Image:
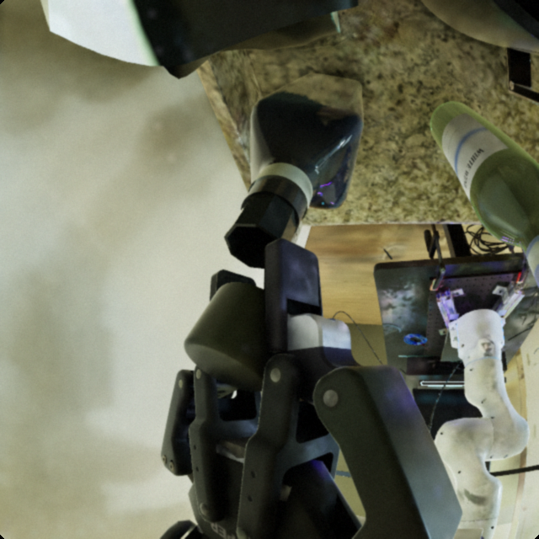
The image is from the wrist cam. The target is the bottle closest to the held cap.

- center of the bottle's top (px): (253, 247)
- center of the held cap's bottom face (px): (254, 312)
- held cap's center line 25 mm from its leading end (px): (224, 368)
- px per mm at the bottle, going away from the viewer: 1.6
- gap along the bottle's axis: 23.9 mm
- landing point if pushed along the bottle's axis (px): (272, 267)

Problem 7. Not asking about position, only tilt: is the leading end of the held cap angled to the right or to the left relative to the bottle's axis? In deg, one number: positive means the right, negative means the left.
5

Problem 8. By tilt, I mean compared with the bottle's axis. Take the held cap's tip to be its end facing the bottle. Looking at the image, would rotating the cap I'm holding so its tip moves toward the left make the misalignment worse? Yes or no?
No

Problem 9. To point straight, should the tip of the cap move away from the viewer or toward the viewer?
toward

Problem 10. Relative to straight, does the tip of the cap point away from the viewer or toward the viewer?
away

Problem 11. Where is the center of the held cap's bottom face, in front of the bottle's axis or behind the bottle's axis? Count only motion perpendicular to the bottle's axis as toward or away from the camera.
behind

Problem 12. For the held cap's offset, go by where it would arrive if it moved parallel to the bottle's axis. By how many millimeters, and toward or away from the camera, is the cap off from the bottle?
6.4 mm away from the camera.
